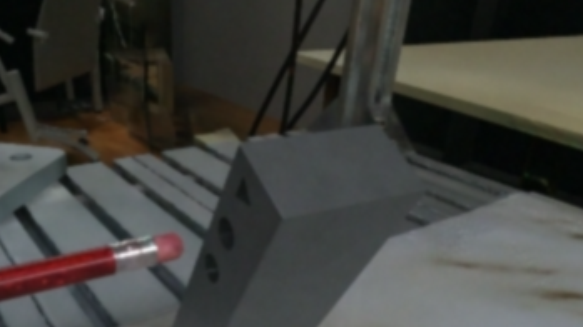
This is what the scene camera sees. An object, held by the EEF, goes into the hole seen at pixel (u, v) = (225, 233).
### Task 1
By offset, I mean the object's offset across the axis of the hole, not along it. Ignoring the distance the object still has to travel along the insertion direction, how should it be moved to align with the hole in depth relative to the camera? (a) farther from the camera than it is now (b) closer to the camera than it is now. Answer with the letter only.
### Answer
b

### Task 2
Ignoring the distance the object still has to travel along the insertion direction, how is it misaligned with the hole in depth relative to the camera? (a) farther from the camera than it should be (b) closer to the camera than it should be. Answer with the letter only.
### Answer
a

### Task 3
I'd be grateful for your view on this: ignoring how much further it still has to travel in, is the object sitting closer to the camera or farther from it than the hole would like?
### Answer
farther

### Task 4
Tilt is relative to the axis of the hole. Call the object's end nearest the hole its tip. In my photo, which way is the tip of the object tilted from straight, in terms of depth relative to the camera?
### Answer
Away from the camera
